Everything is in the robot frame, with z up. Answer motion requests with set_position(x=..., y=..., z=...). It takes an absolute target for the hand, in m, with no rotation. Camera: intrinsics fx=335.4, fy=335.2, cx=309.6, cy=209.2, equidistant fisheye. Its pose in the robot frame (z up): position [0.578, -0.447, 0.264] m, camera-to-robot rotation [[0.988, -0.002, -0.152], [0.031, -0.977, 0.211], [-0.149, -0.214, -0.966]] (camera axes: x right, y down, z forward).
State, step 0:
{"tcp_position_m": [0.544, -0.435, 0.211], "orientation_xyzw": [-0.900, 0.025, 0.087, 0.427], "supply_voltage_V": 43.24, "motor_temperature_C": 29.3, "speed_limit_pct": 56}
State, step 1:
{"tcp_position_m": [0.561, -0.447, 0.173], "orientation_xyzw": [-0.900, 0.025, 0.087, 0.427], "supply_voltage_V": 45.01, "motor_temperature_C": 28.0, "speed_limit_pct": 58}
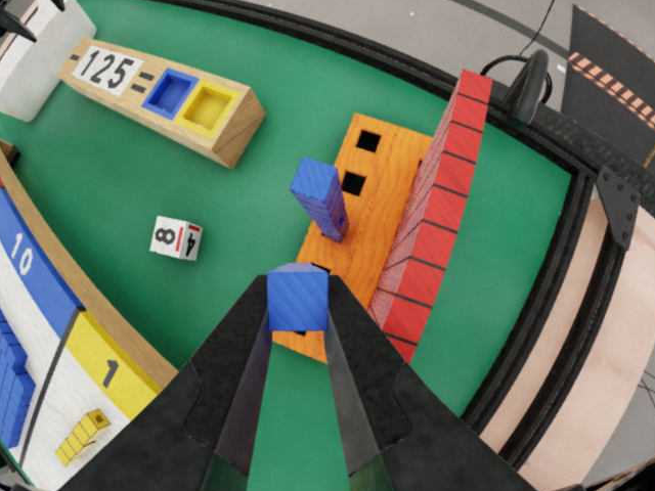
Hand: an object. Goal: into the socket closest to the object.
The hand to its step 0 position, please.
set_position(x=0.544, y=-0.435, z=0.211)

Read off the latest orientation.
[-0.900, 0.025, 0.087, 0.427]

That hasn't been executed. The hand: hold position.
set_position(x=0.561, y=-0.447, z=0.173)

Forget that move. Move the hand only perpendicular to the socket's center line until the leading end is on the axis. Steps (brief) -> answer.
Now at [0.561, -0.447, 0.173]
Move by [0.009, -0.001, 0.000]
x: 0.561 + 0.009 = 0.570
y: -0.447 - 0.001 = -0.448
z: 0.173 + 0.000 = 0.173
Final answer: set_position(x=0.570, y=-0.448, z=0.173)
